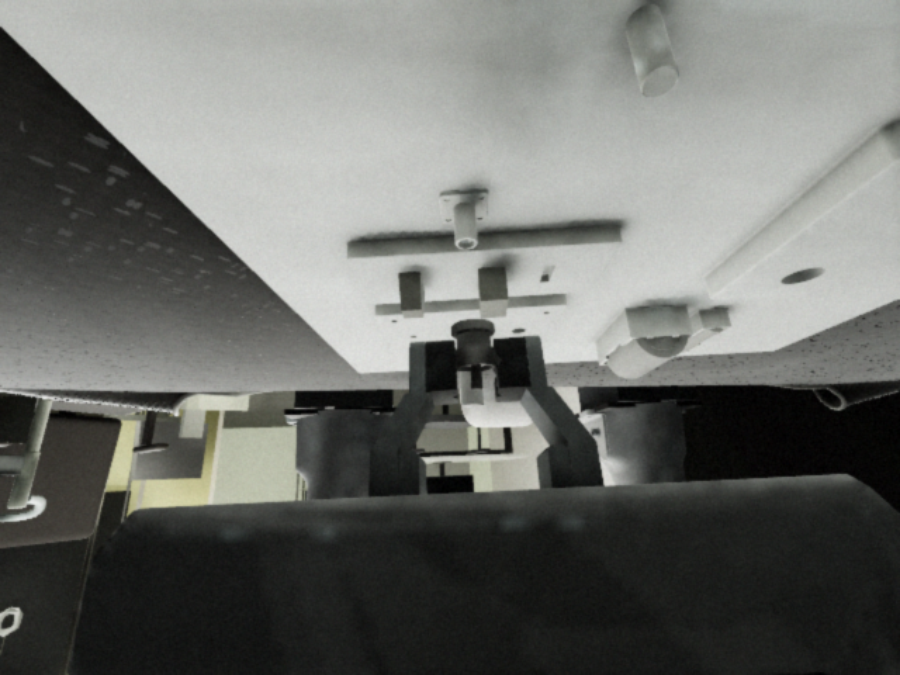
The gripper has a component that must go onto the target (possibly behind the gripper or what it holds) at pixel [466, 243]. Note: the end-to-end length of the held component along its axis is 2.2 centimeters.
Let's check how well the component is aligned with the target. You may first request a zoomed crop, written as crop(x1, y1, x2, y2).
crop(380, 150, 640, 410)
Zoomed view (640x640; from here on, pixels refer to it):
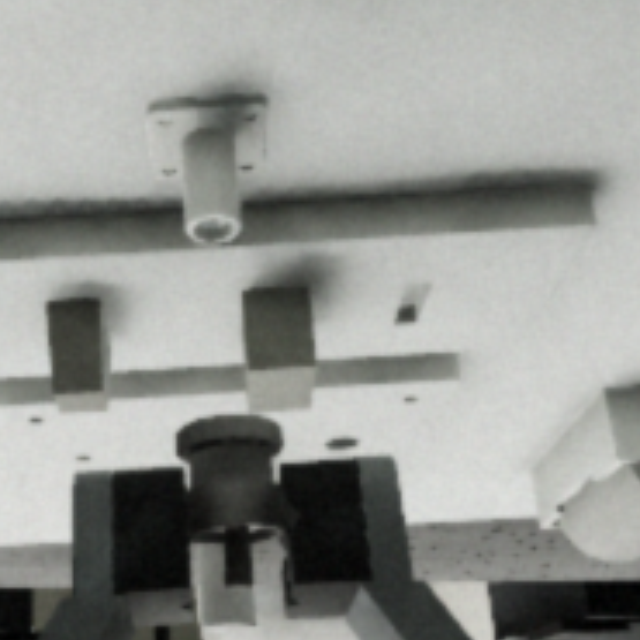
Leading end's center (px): (228, 430)
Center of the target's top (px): (213, 230)
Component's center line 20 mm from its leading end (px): (238, 573)
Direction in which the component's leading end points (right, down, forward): [-0.05, -0.96, 0.29]
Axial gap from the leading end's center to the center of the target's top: 32.0 mm
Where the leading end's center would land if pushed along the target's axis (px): (215, 229)
